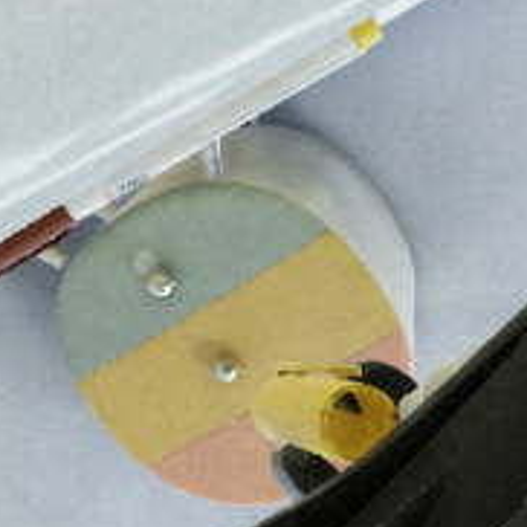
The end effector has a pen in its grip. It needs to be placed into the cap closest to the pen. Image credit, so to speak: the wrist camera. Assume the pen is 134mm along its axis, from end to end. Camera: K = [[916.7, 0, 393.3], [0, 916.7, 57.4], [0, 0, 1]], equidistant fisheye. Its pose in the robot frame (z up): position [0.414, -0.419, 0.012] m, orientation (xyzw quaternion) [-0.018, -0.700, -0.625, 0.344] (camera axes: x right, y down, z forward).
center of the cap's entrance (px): (359, 423)
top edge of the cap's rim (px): (365, 389)
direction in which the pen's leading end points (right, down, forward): [-0.49, 0.49, 0.72]
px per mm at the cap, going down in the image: 7.5
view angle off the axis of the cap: 19 degrees
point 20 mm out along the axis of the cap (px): (416, 434)
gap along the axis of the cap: 6.6 mm
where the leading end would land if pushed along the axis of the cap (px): (377, 415)
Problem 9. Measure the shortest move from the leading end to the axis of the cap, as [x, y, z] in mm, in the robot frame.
[2.7, 0.1, -0.5]
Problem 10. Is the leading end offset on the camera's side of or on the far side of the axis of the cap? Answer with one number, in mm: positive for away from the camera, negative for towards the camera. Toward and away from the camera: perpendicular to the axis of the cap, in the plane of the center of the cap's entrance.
2.3
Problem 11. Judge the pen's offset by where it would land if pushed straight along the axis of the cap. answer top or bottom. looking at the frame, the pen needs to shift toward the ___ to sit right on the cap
bottom
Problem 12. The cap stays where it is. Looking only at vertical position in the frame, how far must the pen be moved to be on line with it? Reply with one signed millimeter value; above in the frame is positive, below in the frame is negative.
-1.6 mm
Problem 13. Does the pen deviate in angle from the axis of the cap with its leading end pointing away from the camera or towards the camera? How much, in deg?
Can't tell exactly from this view: probably between 46 degrees towards and 10 degrees away. A closer look or another angle would help.
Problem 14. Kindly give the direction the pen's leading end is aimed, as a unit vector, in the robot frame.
[0.27, 0.94, 0.19]
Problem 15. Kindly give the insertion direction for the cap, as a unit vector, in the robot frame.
[0.00, 0.99, 0.11]
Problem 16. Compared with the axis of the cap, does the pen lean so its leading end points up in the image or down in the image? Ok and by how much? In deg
Can't tell exactly from this view: somewhere between 0 degrees and 56 degrees down. A closer look or another angle would help.
